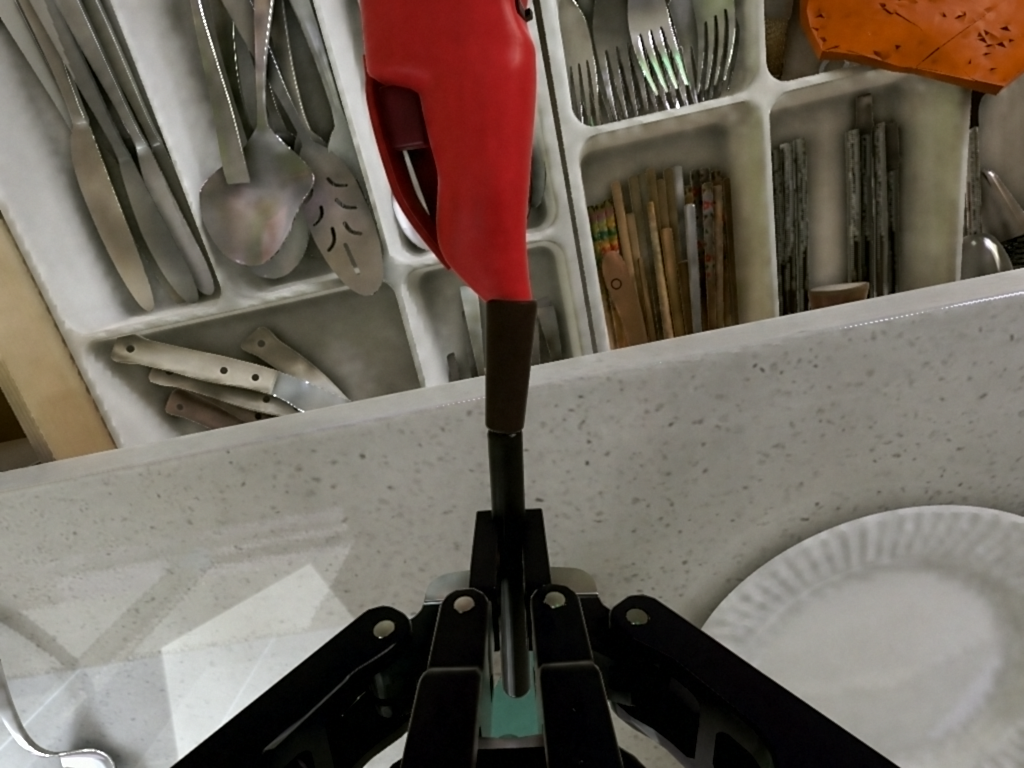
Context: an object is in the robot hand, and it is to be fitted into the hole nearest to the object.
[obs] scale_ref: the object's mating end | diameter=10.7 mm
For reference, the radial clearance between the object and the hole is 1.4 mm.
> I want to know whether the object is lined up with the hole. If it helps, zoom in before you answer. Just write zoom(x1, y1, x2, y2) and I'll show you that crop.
zoom(430, 568, 630, 768)
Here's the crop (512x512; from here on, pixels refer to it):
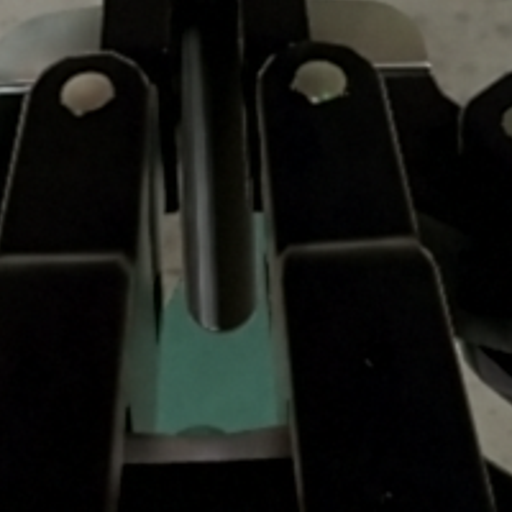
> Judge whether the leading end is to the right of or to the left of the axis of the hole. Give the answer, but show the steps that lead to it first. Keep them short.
Leading end at [222, 306], hole at [200, 470]
Gap along the axis ≈ 31.6 mm
Pushed straight in, it lands at [228, 467]
Its miss has a component of 27.8 px right
Scale that way ≈ 6.71 px/mm
Offset = 27.8 / 6.71 = 4.1 mm
=> Right
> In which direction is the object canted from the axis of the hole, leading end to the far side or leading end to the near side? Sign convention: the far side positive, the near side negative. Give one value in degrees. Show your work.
Leading end at [222, 306]
30 mm back along its center line: [213, 136]
If it were straight, that would be at [215, 135]
The difference has a component of 0.8 px to the near side
At about 5.76 px/mm, that's 0.8 / 5.76 = 0.1 mm
Its back end leans asin(0.1 / 30) = 0° that way
=> 0
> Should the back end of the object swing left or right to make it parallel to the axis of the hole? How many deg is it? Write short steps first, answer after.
Leading end at [222, 306]
30 mm back along its center line: [213, 136]
If it were straight, that would be at [215, 135]
The difference has a component of 1.8 px left
At about 7.47 px/mm, that's 1.8 / 7.47 = 0.2 mm
Its back end leans asin(0.2 / 30) = 0° that way
=> 0 degrees
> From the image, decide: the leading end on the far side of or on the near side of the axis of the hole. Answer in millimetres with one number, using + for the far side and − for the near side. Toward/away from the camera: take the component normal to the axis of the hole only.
0.1
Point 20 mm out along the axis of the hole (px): [195, 370]
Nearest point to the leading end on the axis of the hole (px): [192, 309]
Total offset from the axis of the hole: 4.1 mm
